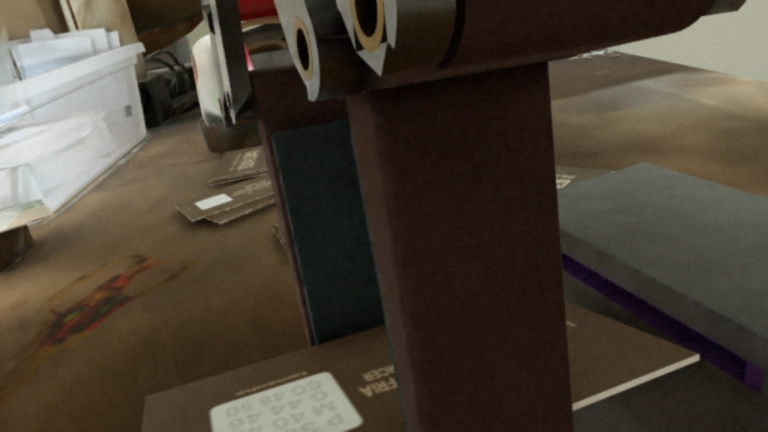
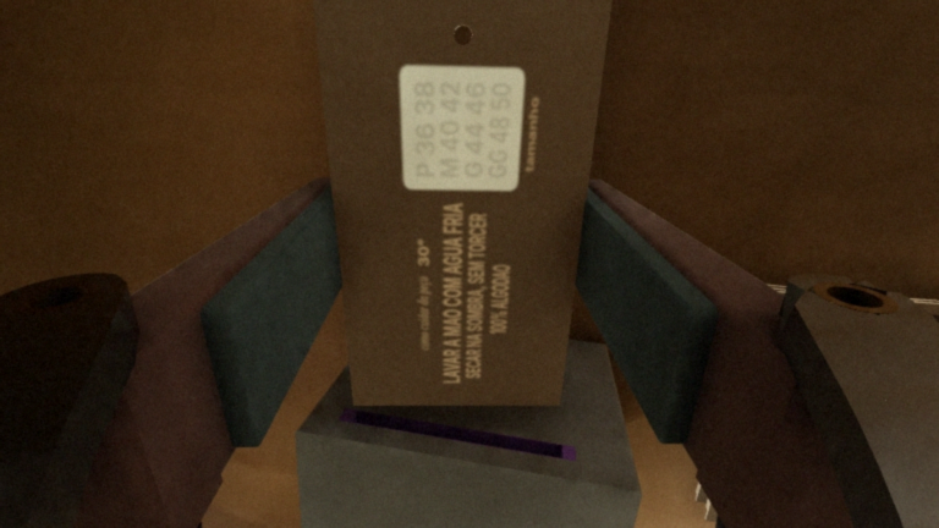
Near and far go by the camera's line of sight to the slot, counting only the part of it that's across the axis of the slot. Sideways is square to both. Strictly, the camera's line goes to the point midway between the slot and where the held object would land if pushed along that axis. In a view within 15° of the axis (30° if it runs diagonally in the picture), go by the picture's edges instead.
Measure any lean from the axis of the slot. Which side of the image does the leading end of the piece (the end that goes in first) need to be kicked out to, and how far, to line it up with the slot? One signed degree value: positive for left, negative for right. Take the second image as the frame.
3°

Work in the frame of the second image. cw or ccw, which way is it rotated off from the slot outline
ccw

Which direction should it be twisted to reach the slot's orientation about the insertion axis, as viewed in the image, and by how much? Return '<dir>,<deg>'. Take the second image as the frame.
clockwise,11

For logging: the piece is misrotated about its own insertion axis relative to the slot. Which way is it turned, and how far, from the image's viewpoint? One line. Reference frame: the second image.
counterclockwise 11 degrees

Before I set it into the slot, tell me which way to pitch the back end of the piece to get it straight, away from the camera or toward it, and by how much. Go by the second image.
Away from the camera by 4°

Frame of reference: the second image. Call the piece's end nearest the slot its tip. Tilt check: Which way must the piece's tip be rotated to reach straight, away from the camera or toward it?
The tip must be rotated 4° toward the camera.

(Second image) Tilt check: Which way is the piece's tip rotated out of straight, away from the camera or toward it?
The tip is rotated 4° away from the camera.
